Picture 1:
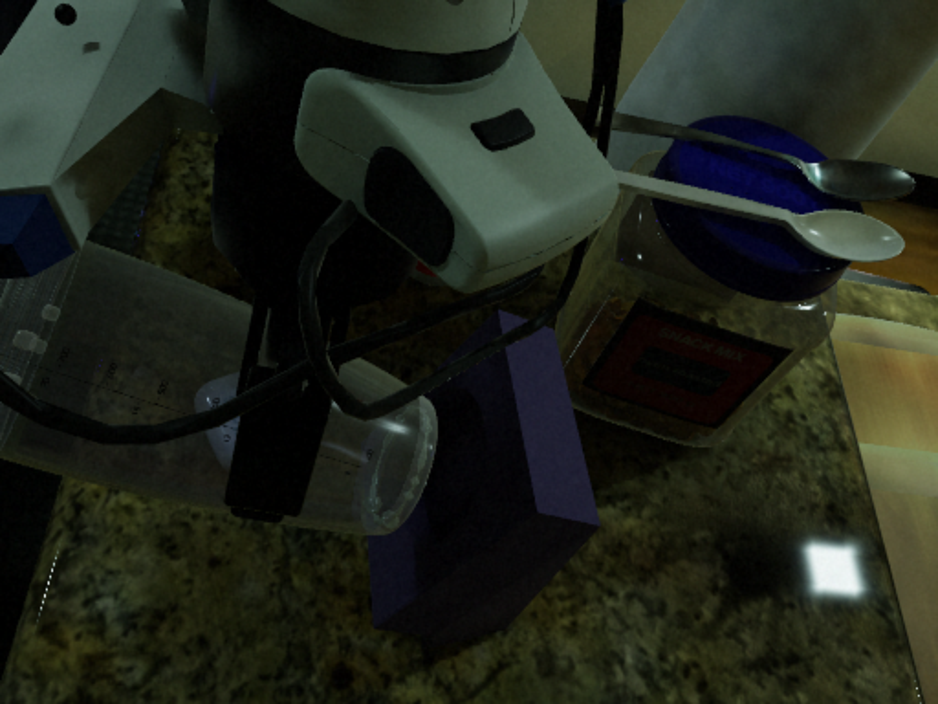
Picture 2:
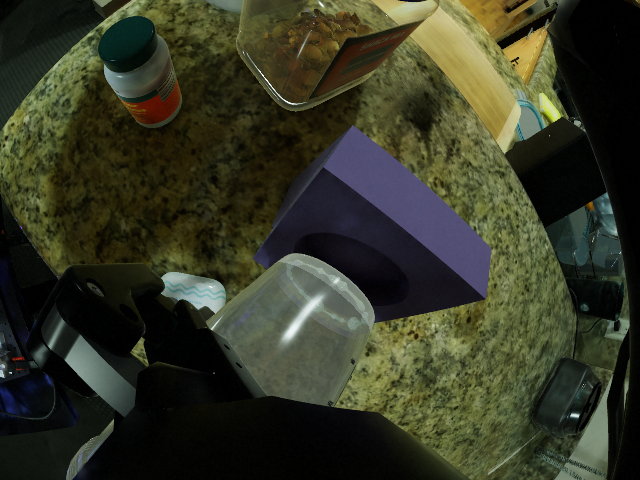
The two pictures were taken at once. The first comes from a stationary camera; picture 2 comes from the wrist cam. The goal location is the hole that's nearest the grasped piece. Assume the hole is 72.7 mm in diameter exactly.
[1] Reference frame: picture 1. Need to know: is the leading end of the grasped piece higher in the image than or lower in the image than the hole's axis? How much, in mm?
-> Lower, 5.0 mm

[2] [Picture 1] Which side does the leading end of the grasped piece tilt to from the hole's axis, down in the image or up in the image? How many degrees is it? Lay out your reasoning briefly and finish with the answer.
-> Leading end at (407, 467)
50 mm back along its center line: (309, 434)
If it were straight, that would be at (311, 445)
The difference has a component of 10.3 px up in the image
At about 2.26 px/mm, that's 10.3 / 2.26 = 4.6 mm
Its back end leans asin(4.6 / 50) = 5° that way, so its leading end points down in the image
Final answer: Down, 5°

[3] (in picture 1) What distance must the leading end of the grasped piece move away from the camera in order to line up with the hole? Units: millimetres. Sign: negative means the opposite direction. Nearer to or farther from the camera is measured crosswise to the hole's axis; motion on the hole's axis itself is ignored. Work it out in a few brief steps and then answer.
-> Picture 1: leading end at (407, 467), hole at (439, 463)
Picture 2: leading end at (329, 289), hole at (349, 274)
Let g be the gap along the axis, d the offset away from picture 1's camera, and s the offset downward in picture 1
s ≈ 5.0 mm
In picture 1 it looks 14.3 mm out along the axis: 0.85 g + 0.53 d = 14.3
In picture 2 it looks -7.0 mm across the axis (right is positive): -0.84 d + 0.55 s = -7.0
Solving: g = 9.6 mm, d = 11.6 mm
Final answer: -11.6

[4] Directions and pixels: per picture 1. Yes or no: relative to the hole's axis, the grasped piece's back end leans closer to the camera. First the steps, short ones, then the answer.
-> If it were straight, the grasped piece would be seen about 60° from end-on
It's seen about 69° from end-on
Its back end leans 69 - 60 = 9° farther from the camera, so its leading end points closer to the camera
Final answer: No
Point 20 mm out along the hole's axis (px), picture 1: (402, 455)
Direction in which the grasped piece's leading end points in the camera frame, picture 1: [0.86, 0.35, 0.37]
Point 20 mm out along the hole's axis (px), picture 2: (335, 303)
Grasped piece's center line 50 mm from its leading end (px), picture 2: (278, 354)
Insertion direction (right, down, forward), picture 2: [0.42, -0.75, 0.51]
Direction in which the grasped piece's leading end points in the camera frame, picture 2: [0.58, -0.67, 0.47]
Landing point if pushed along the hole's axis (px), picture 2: (335, 276)
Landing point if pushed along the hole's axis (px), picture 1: (424, 471)

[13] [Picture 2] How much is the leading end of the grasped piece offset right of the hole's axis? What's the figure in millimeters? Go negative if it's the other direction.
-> -6.8

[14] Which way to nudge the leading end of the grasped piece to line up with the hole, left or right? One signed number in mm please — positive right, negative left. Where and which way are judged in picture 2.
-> 6.8
